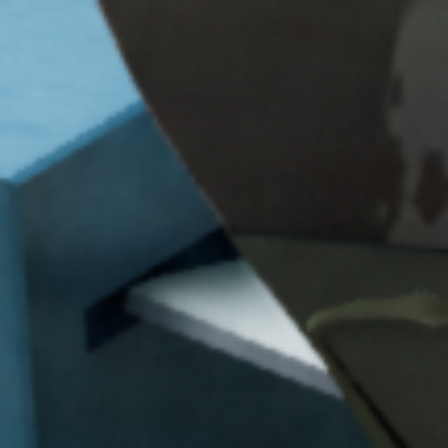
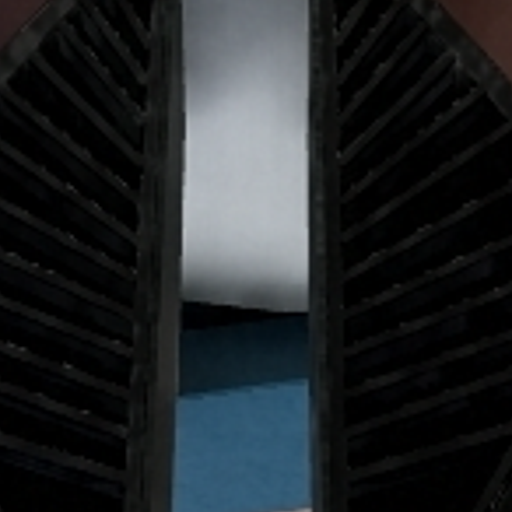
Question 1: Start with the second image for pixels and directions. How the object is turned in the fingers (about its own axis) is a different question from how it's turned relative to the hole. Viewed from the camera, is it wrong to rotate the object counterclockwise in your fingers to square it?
No

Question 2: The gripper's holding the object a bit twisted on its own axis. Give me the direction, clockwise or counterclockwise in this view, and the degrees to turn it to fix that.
Counterclockwise, 6°

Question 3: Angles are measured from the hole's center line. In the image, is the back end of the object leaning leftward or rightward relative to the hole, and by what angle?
Rightward, 4°

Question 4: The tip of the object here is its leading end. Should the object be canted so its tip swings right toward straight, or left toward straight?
Right

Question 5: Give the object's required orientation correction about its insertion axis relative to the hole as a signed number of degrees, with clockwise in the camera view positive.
-13°

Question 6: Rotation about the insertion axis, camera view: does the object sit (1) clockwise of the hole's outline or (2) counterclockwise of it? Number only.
1

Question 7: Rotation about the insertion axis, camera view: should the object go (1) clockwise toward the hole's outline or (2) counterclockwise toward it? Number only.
2
